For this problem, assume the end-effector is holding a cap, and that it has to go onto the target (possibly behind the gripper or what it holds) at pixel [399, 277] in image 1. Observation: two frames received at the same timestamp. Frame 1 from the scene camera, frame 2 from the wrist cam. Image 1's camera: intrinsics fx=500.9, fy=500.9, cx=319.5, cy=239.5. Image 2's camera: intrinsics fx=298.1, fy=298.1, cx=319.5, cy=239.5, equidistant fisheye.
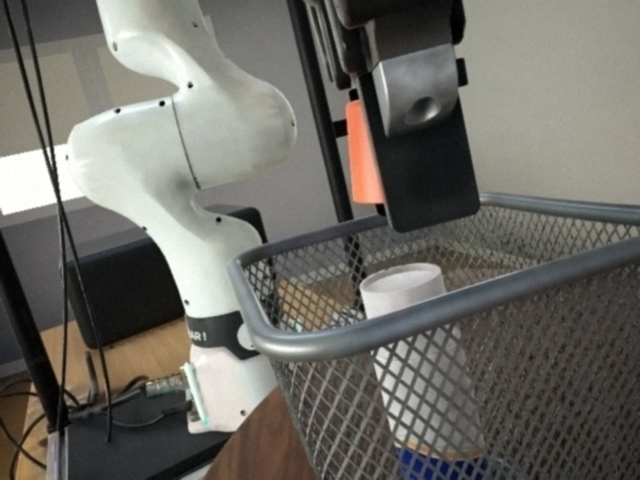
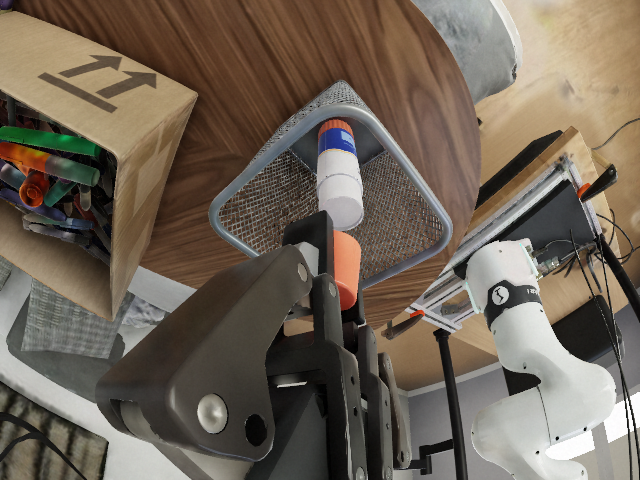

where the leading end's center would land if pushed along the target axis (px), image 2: [331, 218]

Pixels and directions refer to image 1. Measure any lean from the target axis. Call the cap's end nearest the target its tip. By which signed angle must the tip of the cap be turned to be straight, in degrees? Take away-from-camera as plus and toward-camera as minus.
+1.8°

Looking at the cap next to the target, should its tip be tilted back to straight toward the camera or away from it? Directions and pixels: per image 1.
Its tip should be tilted back away from the camera.
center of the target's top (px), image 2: [341, 214]

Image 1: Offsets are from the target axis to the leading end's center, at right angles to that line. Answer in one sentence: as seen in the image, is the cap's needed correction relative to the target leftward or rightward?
Its needed correction is leftward.

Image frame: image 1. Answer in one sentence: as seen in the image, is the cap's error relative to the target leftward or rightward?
Its error is rightward.

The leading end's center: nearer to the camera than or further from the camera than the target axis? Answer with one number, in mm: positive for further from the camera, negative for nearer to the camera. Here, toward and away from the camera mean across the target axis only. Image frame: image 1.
+1.0

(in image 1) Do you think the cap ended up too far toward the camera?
No
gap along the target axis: 21.8 mm
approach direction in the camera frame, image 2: [0.02, -0.70, 0.72]
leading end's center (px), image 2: [332, 249]
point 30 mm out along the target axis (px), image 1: [374, 172]
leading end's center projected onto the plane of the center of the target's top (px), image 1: [419, 271]

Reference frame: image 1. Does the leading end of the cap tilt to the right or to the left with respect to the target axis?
left

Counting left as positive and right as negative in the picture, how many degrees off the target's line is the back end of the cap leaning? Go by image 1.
-8.7°
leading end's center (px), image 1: [402, 196]

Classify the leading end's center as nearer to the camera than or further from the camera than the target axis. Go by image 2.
further

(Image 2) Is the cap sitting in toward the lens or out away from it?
out

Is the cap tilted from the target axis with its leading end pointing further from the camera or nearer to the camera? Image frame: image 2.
nearer

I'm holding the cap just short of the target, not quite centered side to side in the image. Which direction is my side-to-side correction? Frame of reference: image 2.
Rightward.
